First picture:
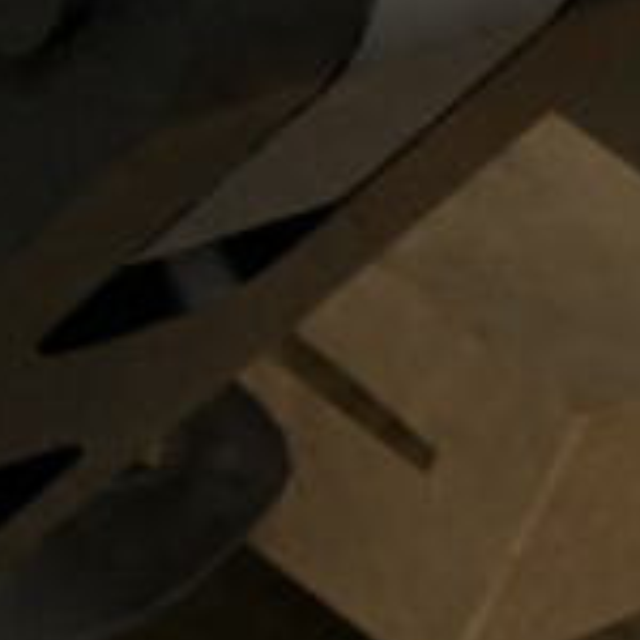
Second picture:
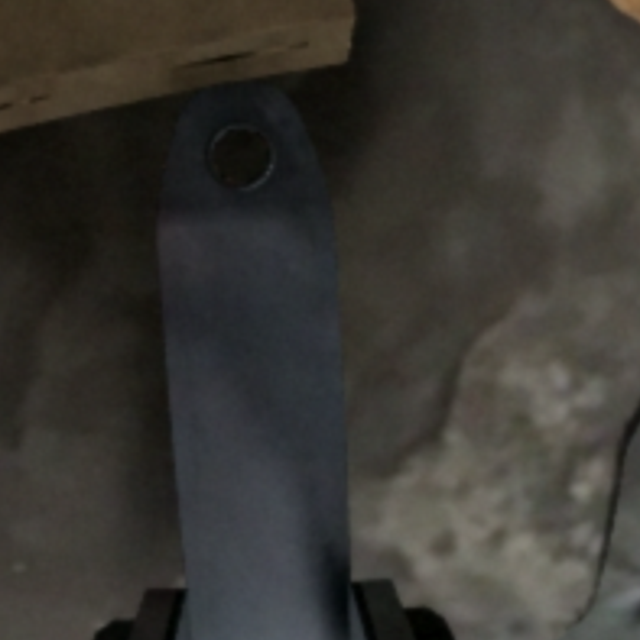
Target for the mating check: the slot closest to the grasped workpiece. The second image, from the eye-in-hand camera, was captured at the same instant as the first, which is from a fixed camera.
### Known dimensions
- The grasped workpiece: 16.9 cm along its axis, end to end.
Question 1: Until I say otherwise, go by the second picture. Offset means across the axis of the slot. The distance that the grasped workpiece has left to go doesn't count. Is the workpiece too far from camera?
Yes
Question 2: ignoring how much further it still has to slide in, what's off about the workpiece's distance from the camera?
it's too far
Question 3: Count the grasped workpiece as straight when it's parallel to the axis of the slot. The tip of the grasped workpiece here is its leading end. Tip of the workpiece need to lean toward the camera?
No
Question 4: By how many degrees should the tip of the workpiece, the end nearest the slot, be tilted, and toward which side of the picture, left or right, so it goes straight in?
7° to the left
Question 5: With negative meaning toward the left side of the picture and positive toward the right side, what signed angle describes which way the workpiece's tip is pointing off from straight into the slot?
+7°
